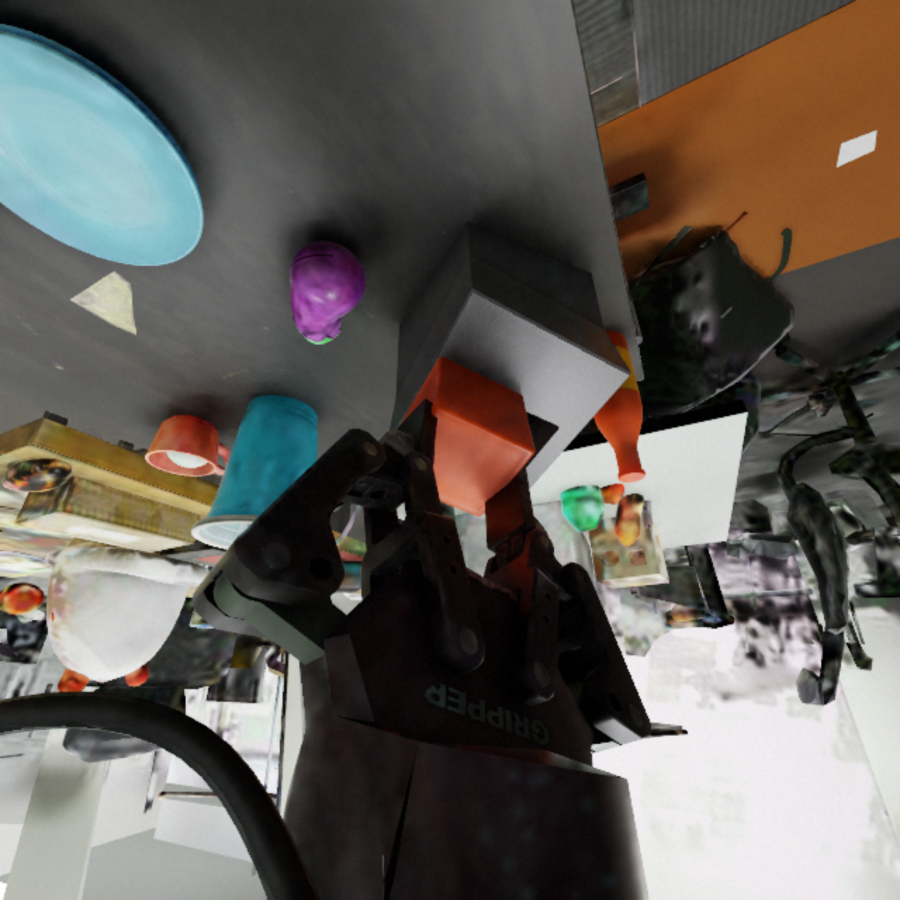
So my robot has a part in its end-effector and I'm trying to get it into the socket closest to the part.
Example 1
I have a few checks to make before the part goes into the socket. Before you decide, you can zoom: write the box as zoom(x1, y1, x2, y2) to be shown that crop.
zoom(250, 160, 640, 550)
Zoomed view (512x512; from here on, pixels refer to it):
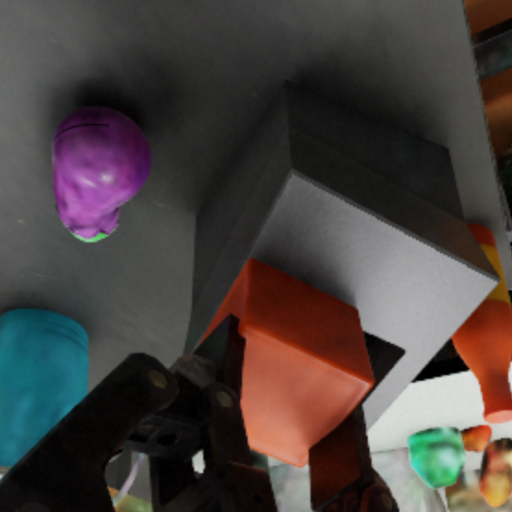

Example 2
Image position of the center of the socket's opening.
x=326, y=369

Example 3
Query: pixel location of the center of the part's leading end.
x=276, y=327

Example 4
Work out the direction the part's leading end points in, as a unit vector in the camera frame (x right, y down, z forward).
[0.02, -0.63, 0.78]

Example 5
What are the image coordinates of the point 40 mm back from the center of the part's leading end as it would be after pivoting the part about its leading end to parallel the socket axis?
x=277, y=394

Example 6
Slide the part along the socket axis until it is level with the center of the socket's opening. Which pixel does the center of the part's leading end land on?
x=276, y=326

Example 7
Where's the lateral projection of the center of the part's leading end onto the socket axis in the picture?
x=326, y=370

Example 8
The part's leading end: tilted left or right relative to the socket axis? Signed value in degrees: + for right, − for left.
1

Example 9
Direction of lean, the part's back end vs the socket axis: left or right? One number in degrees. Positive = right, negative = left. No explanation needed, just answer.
-1

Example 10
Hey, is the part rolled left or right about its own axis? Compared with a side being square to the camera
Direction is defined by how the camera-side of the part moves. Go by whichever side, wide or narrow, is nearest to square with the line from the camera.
right

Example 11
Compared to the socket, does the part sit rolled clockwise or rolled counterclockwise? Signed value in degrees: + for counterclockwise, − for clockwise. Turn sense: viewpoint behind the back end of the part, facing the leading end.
-1

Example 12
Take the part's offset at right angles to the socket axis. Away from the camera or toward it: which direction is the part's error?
Toward the camera.

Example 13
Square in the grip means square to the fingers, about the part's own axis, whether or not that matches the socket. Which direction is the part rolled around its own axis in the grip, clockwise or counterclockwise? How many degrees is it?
counterclockwise, 12 degrees
